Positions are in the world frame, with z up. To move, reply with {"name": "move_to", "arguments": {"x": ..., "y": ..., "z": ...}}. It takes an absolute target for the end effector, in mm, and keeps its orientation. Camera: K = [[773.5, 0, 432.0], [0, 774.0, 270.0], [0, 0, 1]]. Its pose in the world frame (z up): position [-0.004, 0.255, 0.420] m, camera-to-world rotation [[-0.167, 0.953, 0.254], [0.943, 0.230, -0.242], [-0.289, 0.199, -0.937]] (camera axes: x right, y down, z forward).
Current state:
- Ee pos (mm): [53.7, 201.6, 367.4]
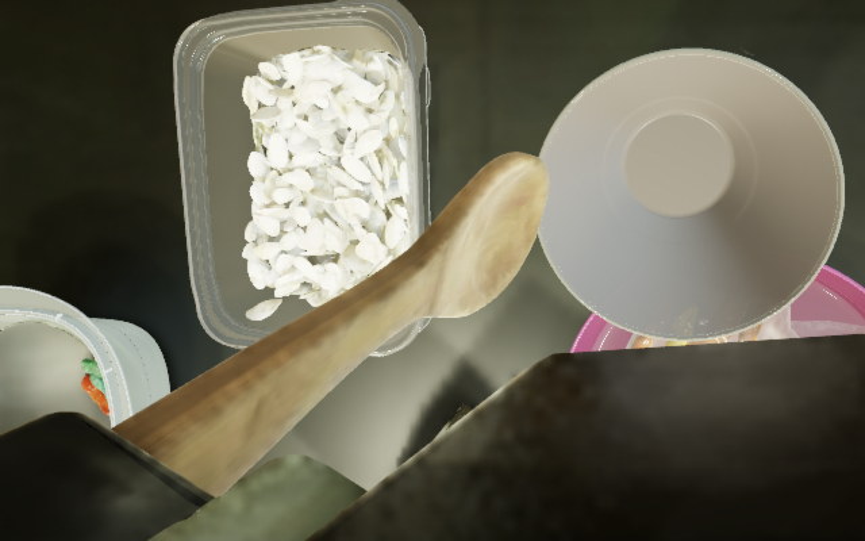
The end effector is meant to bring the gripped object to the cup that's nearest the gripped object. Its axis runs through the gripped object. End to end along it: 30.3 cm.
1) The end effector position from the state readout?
[53.7, 201.6, 367.4]
